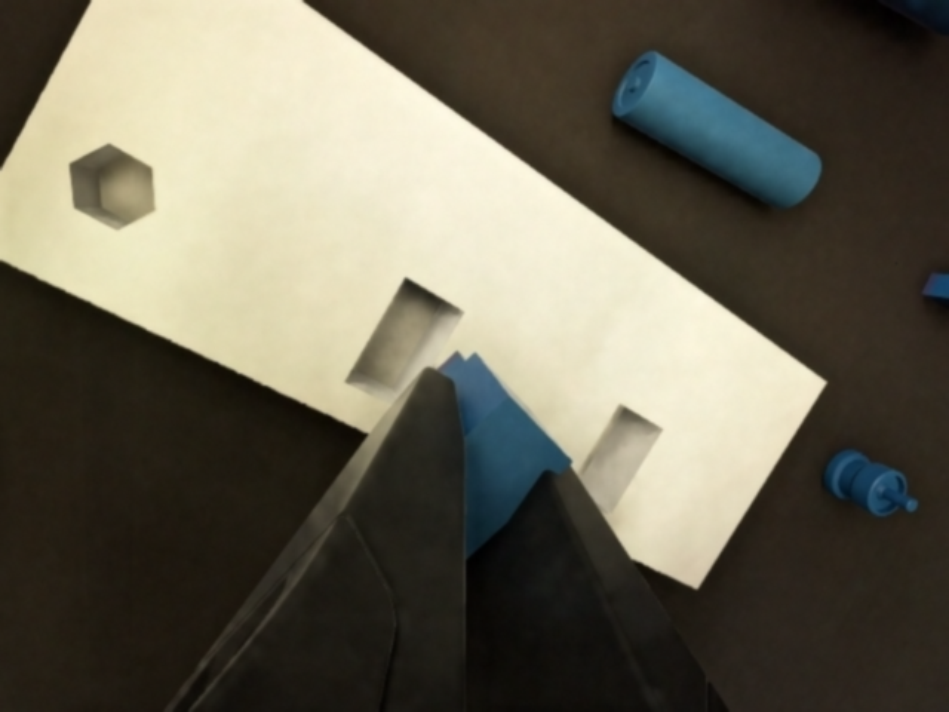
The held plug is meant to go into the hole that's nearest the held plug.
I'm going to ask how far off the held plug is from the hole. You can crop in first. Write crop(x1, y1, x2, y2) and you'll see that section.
crop(260, 240, 580, 560)
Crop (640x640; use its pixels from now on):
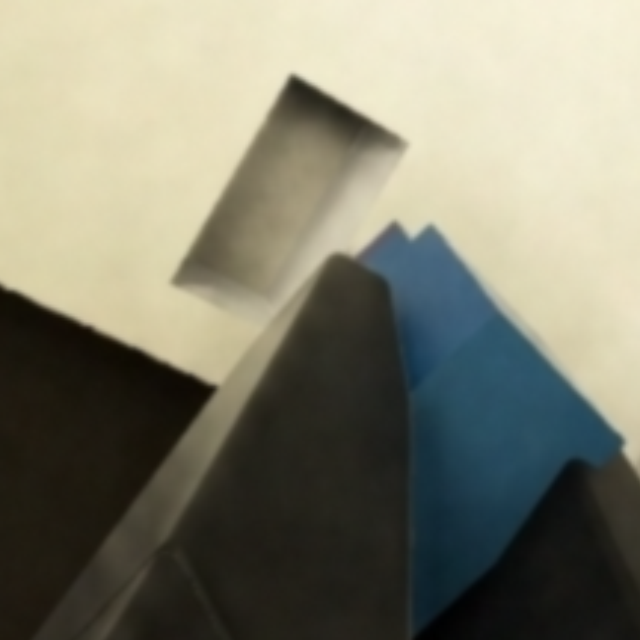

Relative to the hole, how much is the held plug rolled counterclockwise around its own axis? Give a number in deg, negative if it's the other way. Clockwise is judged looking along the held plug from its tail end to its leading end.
-16

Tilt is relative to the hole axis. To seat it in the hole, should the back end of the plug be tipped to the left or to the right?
right

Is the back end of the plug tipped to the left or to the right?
left

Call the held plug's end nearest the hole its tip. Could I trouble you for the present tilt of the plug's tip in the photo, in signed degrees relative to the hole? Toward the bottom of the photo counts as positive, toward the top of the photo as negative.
-4°

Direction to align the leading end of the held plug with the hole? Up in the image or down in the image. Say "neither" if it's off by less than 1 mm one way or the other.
up

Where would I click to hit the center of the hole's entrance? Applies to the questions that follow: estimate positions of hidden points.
(291, 212)

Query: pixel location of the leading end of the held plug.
(350, 327)

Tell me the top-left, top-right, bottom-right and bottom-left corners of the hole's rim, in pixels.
(291, 72), (410, 142), (291, 344), (169, 283)

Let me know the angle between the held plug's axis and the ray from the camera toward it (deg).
24°

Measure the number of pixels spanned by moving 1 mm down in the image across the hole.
10.8

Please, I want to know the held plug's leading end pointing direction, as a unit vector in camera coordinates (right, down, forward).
[-0.23, -0.30, 0.93]

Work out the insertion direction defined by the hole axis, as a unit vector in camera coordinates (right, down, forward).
[-0.29, -0.23, 0.93]

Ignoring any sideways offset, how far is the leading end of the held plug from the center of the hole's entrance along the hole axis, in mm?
20 mm

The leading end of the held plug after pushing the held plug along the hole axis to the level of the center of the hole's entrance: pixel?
(299, 261)

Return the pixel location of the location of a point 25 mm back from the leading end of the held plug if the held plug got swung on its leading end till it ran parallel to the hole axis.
(449, 455)

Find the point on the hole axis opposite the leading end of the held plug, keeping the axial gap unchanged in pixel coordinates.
(341, 268)
